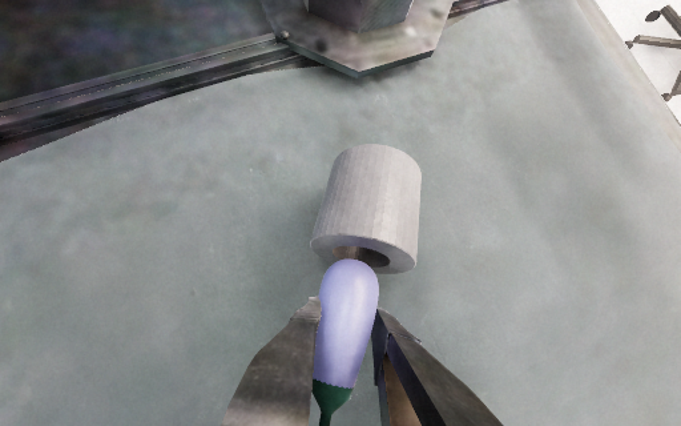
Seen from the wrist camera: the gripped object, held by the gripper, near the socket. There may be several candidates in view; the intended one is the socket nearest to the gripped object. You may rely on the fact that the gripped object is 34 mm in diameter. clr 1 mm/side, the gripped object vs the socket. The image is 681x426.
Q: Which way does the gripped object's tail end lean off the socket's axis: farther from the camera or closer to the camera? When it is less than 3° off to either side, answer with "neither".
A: neither

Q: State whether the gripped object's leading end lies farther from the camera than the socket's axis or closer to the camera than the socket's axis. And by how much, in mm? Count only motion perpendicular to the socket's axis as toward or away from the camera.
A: Unclear from this view: somewhere between 7.0 mm closer and 4.0 mm farther. A closer look or another angle would help.
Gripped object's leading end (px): (354, 261)
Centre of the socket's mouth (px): (360, 257)
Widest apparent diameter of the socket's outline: 59 px
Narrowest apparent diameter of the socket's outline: 19 px
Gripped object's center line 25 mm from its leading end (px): (347, 302)
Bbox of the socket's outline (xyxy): [332, 245, 390, 267]
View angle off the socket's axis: 72°
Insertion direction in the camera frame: [0.21, -0.86, 0.47]
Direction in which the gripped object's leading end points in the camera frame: [0.20, -0.86, 0.47]
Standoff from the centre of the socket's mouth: 2.3 mm
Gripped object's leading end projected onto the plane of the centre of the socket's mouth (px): (355, 257)
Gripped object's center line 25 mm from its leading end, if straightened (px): (346, 302)
